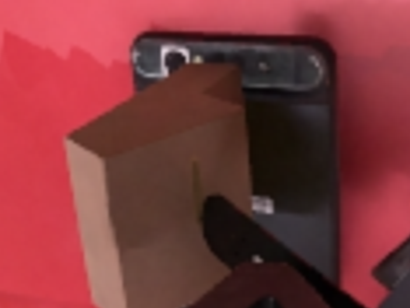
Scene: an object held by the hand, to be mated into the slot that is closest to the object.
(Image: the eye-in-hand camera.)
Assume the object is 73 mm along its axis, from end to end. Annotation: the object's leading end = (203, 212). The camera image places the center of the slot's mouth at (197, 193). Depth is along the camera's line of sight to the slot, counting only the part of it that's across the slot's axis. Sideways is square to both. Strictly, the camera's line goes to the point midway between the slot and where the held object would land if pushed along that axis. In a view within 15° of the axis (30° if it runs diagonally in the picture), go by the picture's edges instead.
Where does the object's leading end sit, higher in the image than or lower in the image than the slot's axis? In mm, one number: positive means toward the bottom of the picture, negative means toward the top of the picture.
3.9

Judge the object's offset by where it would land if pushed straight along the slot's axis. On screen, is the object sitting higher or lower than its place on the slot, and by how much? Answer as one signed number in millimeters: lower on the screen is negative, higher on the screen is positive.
-3.9 mm

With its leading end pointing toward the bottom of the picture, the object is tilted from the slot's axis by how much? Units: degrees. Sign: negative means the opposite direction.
-9

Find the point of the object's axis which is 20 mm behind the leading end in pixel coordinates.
(246, 249)

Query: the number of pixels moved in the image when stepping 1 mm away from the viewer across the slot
2.8

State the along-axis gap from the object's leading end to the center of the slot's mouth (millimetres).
4.4 mm

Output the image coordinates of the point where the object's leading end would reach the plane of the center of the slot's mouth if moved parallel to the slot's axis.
(193, 206)

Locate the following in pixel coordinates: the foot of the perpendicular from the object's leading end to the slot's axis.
(207, 198)
